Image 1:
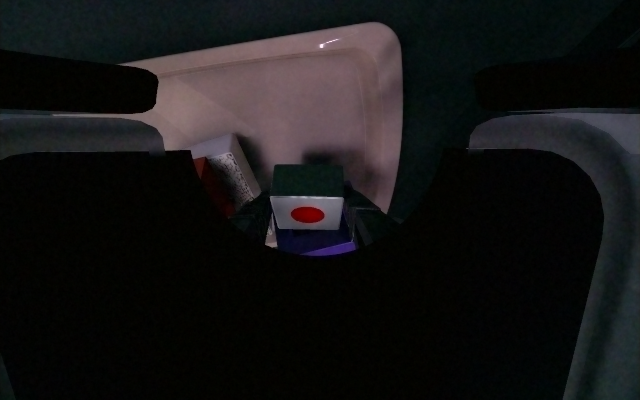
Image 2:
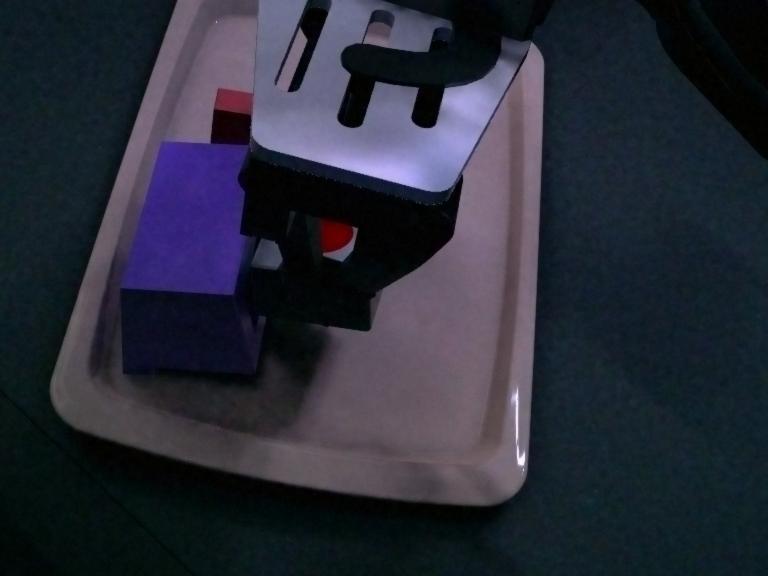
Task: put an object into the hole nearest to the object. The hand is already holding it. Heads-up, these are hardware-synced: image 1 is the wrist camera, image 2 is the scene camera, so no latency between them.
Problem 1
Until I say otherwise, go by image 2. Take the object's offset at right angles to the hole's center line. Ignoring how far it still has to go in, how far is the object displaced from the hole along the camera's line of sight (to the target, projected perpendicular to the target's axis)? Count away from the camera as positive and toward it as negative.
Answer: +3.3 mm

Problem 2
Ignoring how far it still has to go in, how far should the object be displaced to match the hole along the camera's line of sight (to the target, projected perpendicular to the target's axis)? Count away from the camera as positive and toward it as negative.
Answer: -3.3 mm

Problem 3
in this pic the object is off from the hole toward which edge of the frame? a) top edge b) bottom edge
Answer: a

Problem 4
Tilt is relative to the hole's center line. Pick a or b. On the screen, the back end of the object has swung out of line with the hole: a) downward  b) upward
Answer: a

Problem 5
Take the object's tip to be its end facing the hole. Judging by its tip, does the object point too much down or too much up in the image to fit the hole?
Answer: up

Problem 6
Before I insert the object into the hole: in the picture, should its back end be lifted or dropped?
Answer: Lifted

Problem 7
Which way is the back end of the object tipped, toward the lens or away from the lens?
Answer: Toward the lens
